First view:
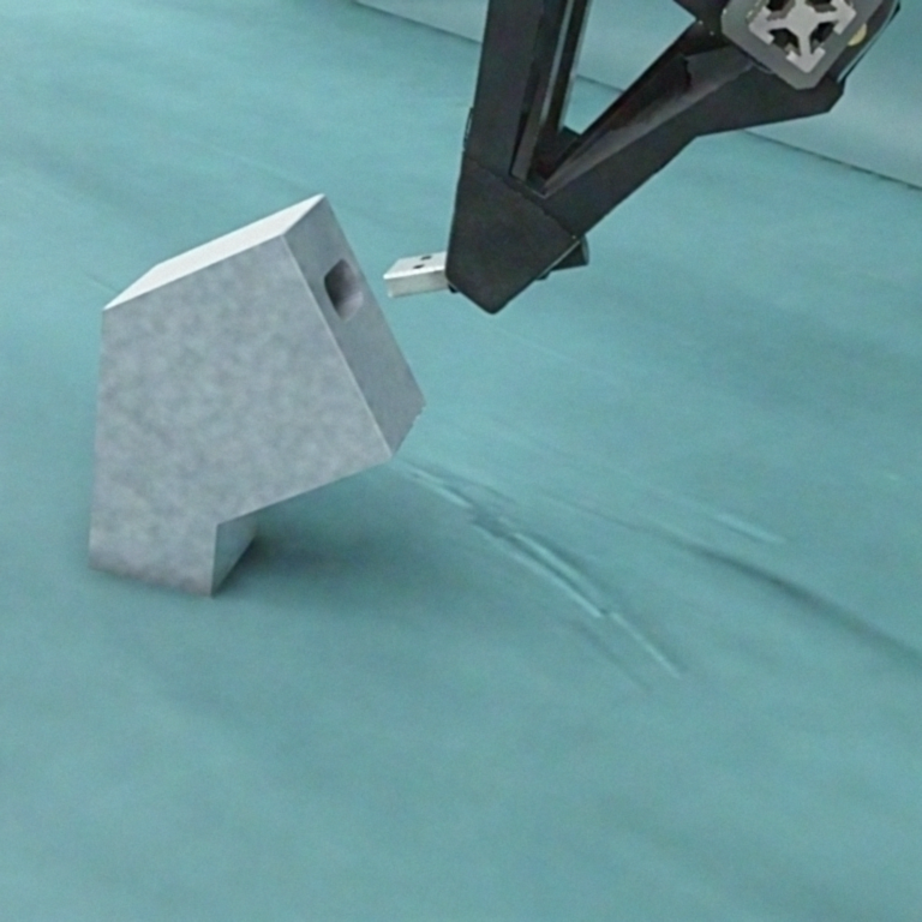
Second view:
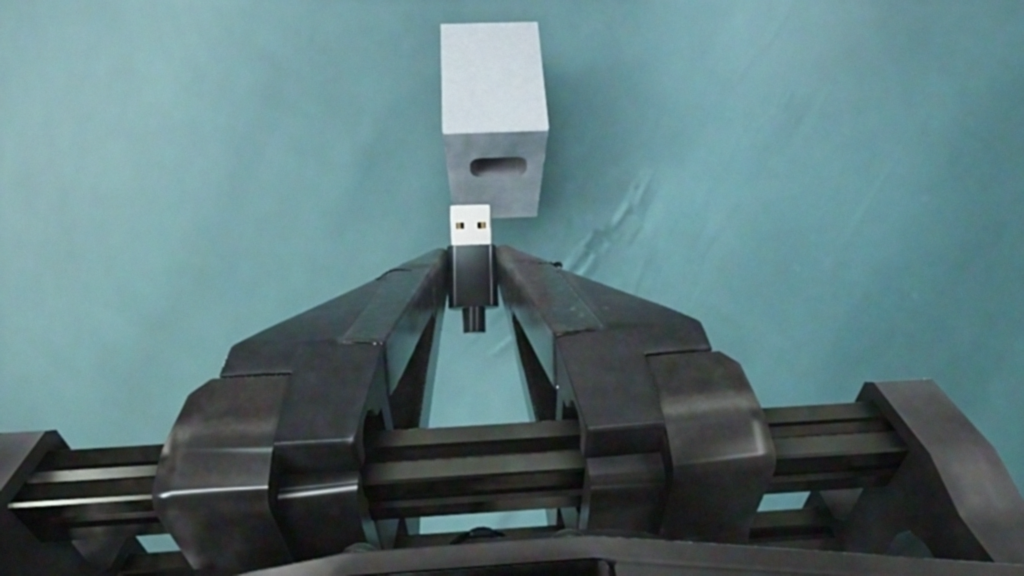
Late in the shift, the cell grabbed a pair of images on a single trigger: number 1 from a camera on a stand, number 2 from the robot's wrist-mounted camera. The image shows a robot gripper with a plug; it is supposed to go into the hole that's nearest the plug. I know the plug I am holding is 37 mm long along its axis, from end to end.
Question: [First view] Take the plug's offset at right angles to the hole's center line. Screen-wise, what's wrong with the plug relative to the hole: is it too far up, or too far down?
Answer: It's too far down on the screen.
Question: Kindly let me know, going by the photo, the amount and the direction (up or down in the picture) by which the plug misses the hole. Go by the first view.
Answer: Down, 1.6 mm
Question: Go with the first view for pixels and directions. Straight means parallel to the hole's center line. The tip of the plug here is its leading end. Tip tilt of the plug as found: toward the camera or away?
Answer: As found, the tip is tilted 1.9° toward the camera.
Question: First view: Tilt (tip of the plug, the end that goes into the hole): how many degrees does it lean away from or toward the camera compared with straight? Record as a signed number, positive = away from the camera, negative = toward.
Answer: -1.9°
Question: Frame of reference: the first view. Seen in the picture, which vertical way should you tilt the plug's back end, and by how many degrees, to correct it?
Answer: Up, 12.6°
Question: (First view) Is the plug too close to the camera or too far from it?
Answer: Too close
